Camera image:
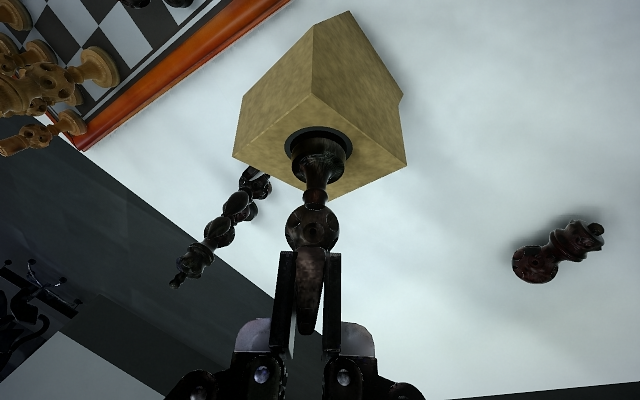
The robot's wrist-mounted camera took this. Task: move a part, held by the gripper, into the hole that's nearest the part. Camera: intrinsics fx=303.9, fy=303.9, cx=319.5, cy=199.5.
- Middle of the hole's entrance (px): (318, 149)
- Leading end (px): (318, 156)
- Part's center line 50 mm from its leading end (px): (314, 236)
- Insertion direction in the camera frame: [0.01, -0.88, 0.48]
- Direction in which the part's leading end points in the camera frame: [0.03, -0.80, 0.59]
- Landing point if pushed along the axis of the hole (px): (318, 151)
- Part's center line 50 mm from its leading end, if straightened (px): (317, 242)
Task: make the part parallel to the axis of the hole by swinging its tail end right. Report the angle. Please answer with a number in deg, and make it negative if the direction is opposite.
1
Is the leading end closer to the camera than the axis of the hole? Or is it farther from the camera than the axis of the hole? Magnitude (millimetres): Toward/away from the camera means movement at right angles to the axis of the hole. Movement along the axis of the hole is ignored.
Farther, 1.5 mm
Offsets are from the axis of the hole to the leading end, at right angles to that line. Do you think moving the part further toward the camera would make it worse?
No
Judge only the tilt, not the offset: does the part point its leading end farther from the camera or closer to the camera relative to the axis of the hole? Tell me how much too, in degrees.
Farther, 8°
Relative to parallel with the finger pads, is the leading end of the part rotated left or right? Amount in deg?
0°
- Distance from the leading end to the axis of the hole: 1.5 mm
